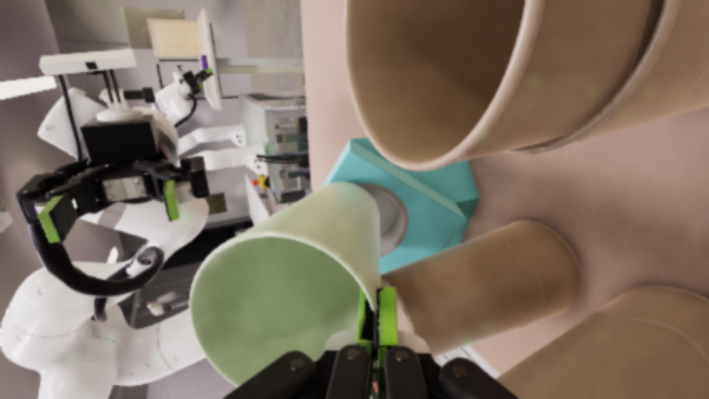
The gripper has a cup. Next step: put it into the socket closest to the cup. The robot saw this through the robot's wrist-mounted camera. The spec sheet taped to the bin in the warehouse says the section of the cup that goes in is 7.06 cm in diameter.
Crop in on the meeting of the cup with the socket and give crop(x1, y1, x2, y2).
crop(170, 69, 500, 399)
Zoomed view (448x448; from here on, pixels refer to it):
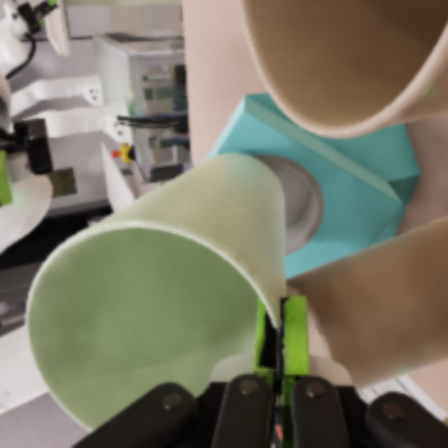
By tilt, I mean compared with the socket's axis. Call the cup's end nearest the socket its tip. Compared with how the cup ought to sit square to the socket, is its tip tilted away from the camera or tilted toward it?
Away from the camera
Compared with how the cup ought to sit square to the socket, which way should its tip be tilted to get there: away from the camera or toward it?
Toward it
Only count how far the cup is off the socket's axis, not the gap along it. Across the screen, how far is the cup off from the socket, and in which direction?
20.7 mm to the left
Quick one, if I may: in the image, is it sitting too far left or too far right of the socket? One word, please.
left
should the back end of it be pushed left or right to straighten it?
right
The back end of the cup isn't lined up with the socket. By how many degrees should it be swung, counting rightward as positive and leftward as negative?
+8°
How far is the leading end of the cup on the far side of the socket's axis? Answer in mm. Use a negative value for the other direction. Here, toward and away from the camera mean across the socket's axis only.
-10.3
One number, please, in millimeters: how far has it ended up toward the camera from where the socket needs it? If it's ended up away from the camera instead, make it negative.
+10.3 mm
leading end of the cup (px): (234, 201)
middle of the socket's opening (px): (265, 209)
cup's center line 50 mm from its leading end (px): (219, 228)
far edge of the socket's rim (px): (264, 254)
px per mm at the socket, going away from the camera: 1.3
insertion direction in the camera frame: [0.00, -0.39, 0.92]
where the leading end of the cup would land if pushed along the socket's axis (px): (235, 196)
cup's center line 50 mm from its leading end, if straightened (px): (232, 239)
